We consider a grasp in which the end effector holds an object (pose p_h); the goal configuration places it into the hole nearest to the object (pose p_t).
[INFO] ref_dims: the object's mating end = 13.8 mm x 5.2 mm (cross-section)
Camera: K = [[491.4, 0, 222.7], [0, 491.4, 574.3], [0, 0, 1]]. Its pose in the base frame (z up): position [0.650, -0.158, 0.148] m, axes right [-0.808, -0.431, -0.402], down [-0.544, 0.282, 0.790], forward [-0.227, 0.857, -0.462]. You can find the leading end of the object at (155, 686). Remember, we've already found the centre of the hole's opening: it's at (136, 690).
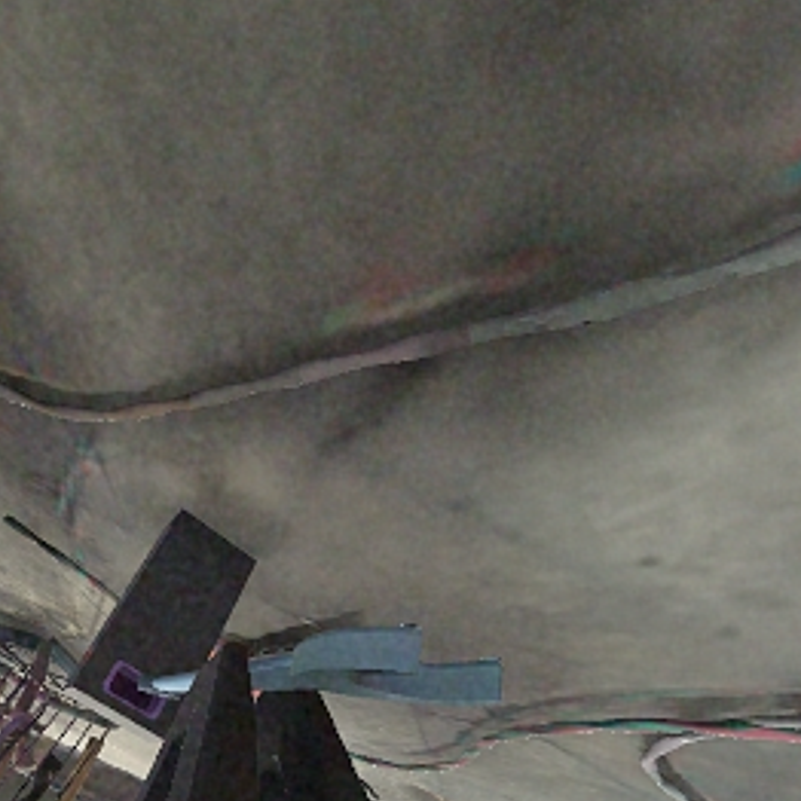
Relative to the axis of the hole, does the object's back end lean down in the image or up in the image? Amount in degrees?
2° down
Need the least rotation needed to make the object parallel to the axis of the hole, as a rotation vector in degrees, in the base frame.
[6, 0, -3]
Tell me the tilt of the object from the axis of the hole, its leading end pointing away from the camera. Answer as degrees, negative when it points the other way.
+6
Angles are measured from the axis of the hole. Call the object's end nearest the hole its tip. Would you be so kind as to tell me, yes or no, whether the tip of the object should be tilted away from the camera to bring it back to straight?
No
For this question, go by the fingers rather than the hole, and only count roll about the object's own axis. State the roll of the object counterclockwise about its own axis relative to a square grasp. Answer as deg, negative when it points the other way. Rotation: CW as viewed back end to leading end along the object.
+5
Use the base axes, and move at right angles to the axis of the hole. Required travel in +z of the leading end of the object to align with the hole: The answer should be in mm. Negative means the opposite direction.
+1.0
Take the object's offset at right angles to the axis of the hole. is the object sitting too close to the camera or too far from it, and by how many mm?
too far from the camera, 1.9 mm
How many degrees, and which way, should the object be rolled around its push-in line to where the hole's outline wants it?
16° clockwise.
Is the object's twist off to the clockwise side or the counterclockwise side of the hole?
counterclockwise
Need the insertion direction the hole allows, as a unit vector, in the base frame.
[0.00, 1.00, 0.00]
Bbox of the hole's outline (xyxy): [106, 664, 165, 716]
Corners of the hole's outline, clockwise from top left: (121, 664), (165, 690), (152, 716), (106, 689)
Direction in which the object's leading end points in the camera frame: [-0.34, 0.23, 0.91]
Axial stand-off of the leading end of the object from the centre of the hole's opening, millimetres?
Can't tell exactly at this size: roughly 1 to 20 mm. A closer look would help.
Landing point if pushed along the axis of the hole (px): (142, 689)
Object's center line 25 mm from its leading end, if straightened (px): (183, 678)
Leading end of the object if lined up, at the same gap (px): (149, 686)
